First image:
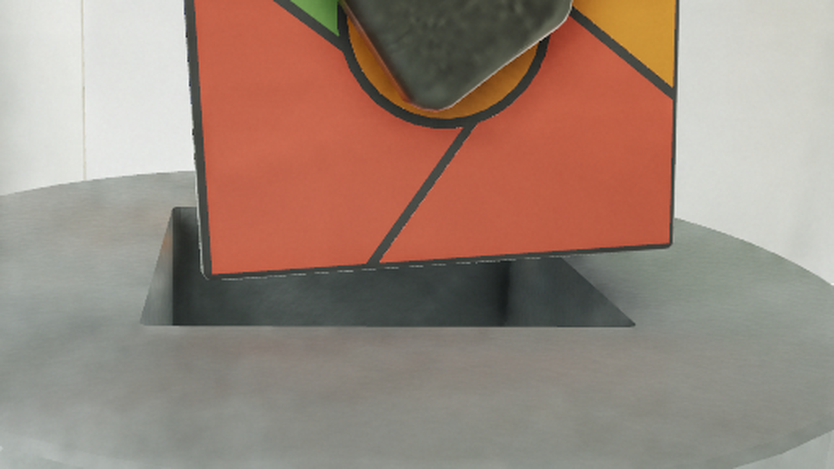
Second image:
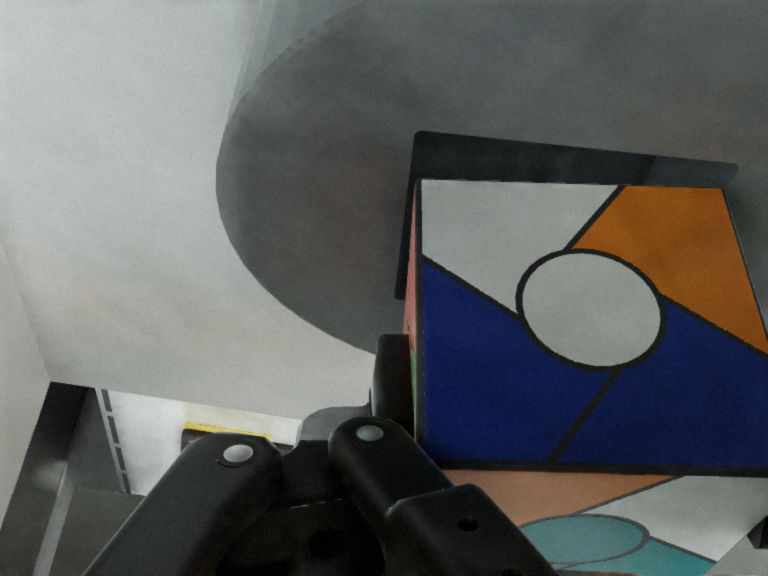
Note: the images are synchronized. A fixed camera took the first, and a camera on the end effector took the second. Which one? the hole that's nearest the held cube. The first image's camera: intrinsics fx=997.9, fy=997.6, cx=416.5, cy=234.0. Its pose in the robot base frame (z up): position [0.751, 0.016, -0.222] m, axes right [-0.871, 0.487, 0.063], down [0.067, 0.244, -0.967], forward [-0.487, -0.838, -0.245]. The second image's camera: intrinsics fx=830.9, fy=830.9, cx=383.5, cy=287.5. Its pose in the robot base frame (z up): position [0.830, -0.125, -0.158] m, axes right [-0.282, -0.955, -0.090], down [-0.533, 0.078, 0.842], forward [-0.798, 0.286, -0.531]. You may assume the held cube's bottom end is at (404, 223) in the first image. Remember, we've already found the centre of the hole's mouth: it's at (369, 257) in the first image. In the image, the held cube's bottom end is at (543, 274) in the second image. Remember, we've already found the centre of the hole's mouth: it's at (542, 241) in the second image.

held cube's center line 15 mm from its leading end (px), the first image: (402, 119)
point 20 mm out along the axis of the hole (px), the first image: (376, 119)
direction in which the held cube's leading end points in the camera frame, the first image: [0.02, 0.98, 0.19]
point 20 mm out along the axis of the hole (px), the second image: (543, 324)
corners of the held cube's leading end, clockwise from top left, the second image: (415, 175), (726, 184), (641, 350), (401, 343)
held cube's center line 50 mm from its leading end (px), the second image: (570, 500)
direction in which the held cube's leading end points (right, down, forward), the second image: [0.02, -0.80, 0.59]
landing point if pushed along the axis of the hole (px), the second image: (542, 255)
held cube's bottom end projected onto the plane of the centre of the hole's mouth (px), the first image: (402, 255)
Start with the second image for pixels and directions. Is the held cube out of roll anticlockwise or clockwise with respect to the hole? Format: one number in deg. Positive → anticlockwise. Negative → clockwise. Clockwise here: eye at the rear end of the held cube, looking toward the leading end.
+1.9
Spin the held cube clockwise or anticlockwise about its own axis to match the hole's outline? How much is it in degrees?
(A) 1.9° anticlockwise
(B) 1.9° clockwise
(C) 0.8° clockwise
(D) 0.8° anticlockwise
B
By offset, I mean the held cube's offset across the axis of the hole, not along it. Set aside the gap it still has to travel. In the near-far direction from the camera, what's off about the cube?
It's too far from the camera.
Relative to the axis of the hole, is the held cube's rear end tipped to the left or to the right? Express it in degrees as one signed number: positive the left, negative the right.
-4.7
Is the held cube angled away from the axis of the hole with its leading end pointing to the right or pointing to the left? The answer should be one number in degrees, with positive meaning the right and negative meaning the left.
-4.7
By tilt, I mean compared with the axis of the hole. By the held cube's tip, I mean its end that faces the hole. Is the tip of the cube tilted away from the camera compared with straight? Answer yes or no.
yes
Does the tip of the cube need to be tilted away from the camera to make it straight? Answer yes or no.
no
